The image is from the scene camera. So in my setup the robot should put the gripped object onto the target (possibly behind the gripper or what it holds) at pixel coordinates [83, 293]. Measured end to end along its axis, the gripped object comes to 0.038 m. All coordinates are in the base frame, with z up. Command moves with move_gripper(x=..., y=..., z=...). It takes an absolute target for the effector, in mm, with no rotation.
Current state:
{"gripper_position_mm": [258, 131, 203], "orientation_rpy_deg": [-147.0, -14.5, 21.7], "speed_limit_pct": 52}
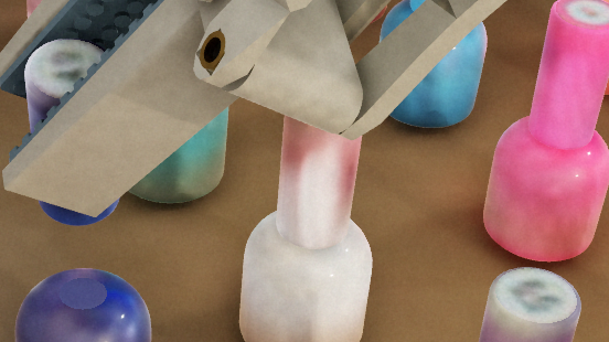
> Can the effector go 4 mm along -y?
move_gripper(x=258, y=127, z=203)
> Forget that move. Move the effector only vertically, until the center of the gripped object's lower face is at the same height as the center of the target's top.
move_gripper(x=258, y=131, z=178)
